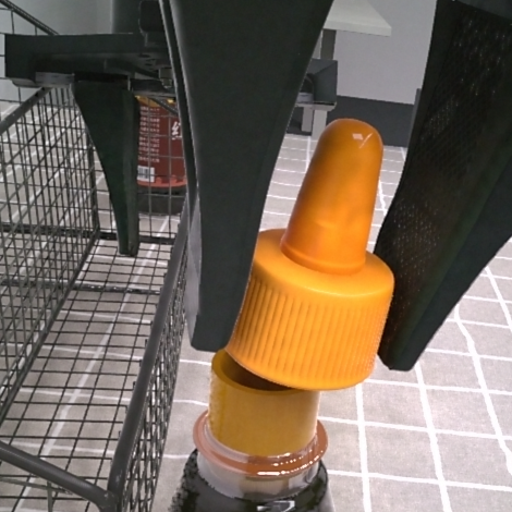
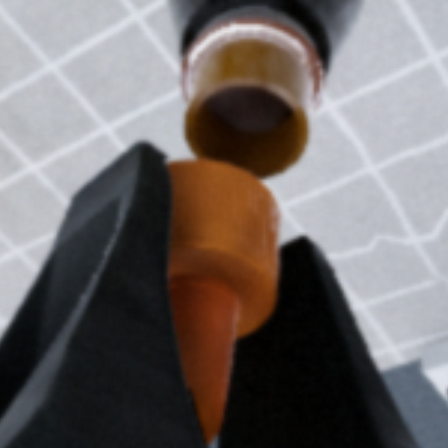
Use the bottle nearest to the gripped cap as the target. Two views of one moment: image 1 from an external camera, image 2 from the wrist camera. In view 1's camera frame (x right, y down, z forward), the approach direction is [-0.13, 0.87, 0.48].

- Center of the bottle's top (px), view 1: (267, 365)
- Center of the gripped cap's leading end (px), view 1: (297, 347)
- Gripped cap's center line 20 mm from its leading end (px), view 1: (321, 257)
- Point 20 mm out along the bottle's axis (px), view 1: (275, 283)
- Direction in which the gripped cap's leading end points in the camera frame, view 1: [-0.25, 0.84, 0.48]
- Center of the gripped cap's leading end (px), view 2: (199, 215)
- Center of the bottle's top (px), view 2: (245, 131)
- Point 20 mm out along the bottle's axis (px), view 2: (236, 196)
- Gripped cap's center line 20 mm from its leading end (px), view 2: (192, 300)
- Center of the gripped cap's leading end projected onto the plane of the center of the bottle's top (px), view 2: (206, 176)
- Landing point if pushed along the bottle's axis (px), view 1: (291, 399)
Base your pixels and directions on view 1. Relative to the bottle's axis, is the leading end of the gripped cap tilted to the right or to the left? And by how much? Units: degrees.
7° left
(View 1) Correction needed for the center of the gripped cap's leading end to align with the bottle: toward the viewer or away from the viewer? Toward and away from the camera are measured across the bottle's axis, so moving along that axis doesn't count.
Away
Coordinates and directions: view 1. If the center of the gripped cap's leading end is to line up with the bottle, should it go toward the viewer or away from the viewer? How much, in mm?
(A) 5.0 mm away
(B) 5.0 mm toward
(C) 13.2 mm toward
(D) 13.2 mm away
D
